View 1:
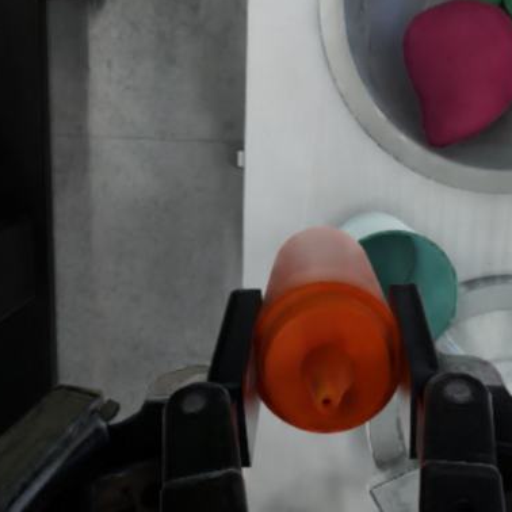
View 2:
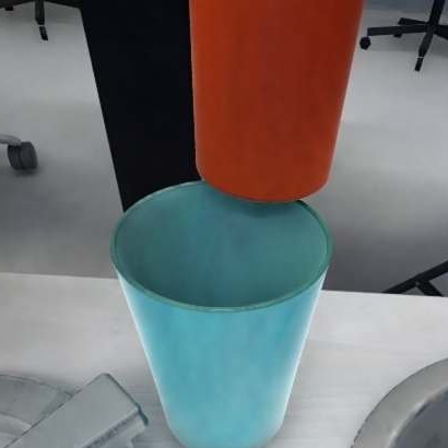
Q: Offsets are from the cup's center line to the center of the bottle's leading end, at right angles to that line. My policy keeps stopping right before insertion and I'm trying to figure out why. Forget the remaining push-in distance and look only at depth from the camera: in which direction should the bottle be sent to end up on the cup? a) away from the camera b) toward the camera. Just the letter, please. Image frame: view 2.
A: b

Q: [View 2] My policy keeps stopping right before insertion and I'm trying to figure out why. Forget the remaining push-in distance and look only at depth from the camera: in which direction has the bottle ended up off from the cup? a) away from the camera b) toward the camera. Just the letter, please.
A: a

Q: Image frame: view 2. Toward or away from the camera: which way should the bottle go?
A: Toward the camera

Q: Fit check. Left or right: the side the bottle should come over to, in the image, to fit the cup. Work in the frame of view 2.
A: Left

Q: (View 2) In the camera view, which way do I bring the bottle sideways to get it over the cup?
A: To the left
